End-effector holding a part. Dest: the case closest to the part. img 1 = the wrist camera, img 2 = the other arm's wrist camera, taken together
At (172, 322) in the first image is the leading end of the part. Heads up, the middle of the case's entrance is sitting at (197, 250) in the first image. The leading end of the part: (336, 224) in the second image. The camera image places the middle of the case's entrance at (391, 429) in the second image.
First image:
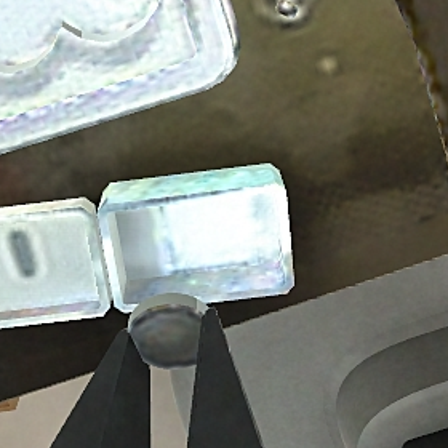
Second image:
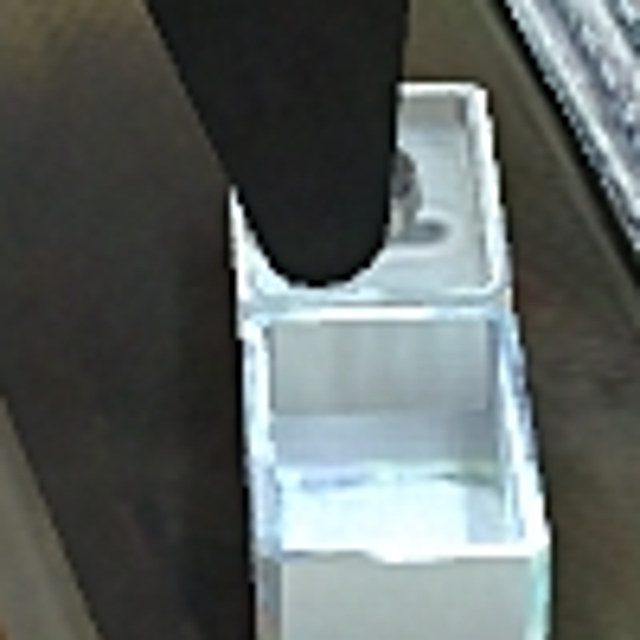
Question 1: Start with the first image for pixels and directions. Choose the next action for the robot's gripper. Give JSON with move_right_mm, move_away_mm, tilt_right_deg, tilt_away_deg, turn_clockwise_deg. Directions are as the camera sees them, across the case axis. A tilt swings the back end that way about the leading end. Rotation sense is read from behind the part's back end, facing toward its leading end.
{"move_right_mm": 3.5, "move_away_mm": -3.8, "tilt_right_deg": 0, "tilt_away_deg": -12, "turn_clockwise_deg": 0}
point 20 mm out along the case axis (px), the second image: (392, 164)
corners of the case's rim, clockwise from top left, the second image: (262, 322), (496, 315), (528, 543), (279, 550)
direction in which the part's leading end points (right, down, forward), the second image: [0.20, 0.88, 0.43]
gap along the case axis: 13.1 mm
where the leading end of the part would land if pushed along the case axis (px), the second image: (336, 394)
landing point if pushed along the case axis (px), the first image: (174, 273)
